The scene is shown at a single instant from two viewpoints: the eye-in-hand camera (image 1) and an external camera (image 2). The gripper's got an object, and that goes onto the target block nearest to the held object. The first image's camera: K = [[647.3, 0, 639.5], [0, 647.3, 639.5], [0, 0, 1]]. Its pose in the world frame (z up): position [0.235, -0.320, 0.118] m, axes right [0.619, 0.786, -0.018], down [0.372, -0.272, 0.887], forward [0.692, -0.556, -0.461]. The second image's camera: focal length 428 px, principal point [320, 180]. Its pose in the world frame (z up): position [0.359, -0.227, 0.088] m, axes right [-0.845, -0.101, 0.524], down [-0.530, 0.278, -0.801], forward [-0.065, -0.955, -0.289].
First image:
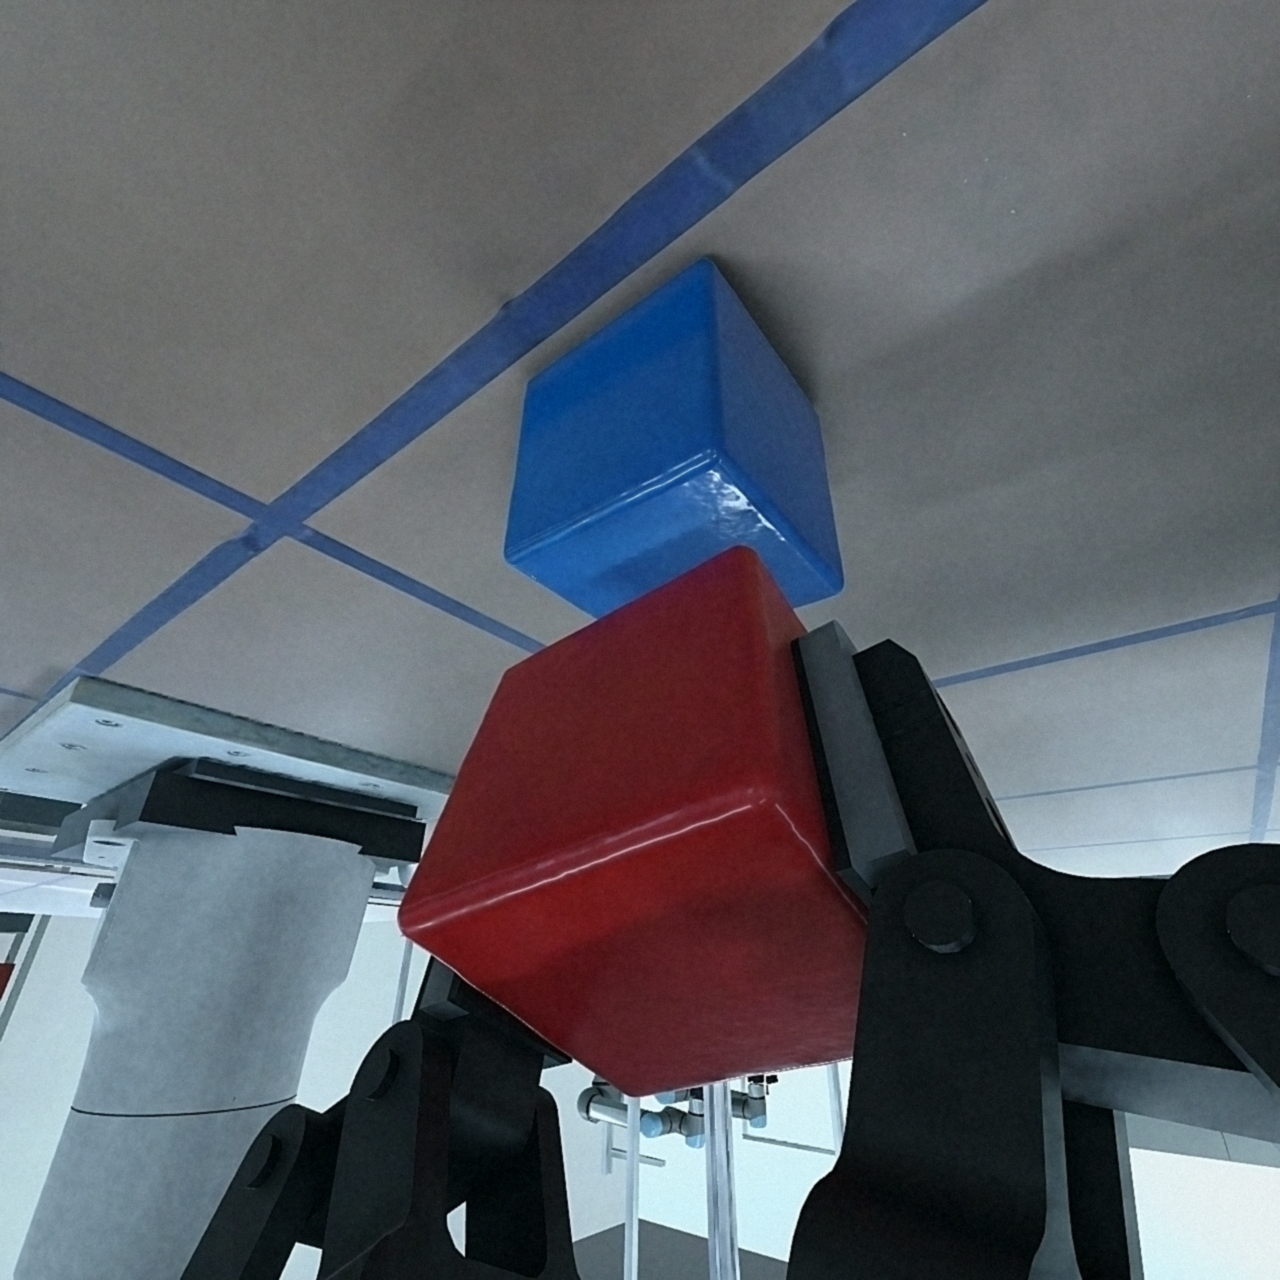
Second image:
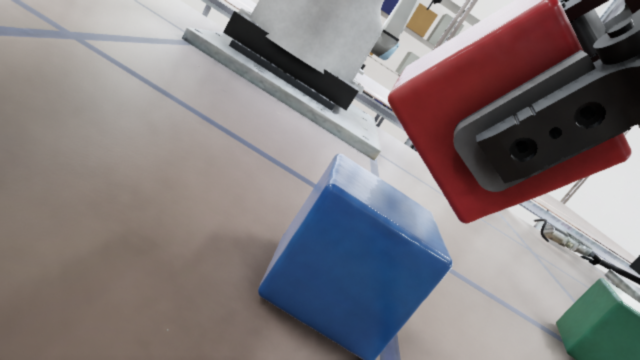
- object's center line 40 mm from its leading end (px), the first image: [683, 911]
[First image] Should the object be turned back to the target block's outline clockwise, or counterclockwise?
counterclockwise
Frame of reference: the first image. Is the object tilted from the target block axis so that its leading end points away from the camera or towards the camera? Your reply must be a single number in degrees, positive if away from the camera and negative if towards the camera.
28
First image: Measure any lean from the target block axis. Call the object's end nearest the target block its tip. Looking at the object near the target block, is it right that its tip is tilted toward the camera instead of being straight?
No
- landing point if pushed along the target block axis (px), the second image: [386, 198]
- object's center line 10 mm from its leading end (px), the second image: [454, 127]
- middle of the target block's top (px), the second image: [389, 198]
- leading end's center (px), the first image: [692, 706]
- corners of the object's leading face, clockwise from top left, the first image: [502, 667], [746, 533], [880, 745], [654, 829]
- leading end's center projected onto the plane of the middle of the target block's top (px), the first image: [690, 582]
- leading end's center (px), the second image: [428, 140]
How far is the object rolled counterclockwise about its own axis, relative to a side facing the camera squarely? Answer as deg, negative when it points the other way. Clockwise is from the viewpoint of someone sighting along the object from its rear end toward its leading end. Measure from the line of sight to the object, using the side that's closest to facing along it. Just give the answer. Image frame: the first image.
34
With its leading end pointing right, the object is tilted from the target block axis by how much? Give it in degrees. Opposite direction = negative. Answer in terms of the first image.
3
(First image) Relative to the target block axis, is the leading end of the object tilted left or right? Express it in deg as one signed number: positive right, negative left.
3
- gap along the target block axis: 26.0 mm
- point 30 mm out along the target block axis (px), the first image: [679, 727]
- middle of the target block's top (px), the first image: [677, 582]
